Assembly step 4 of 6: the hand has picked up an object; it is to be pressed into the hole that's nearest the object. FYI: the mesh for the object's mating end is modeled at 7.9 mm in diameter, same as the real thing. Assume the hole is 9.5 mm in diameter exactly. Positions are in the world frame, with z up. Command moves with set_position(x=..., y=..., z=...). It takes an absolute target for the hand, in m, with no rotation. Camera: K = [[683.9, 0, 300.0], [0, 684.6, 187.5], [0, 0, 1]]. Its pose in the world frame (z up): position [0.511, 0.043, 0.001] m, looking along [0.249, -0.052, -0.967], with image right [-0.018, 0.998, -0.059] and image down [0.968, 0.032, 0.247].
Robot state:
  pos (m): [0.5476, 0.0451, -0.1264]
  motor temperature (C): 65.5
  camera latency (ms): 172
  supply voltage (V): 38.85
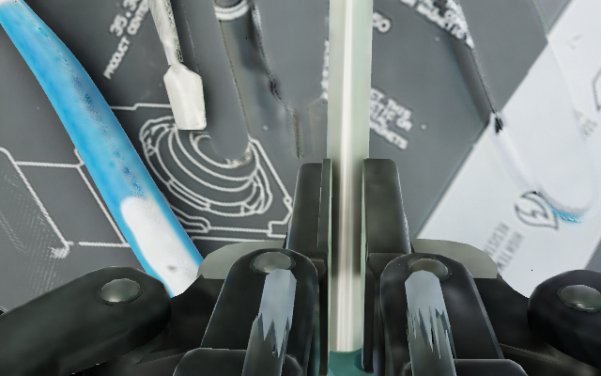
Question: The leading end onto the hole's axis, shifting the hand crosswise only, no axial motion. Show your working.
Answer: Now at [0.5476, 0.0451, -0.1264]
Move by [-0.0001, 0.0068, 0.0018]
x: 0.5476 - 0.0001 = 0.5475
y: 0.0451 + 0.0068 = 0.0519
z: -0.1264 + 0.0018 = -0.1246
Answer: set_position(x=0.5475, y=0.0519, z=-0.1246)

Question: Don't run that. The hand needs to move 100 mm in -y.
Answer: set_position(x=0.5476, y=-0.0549, z=-0.1264)
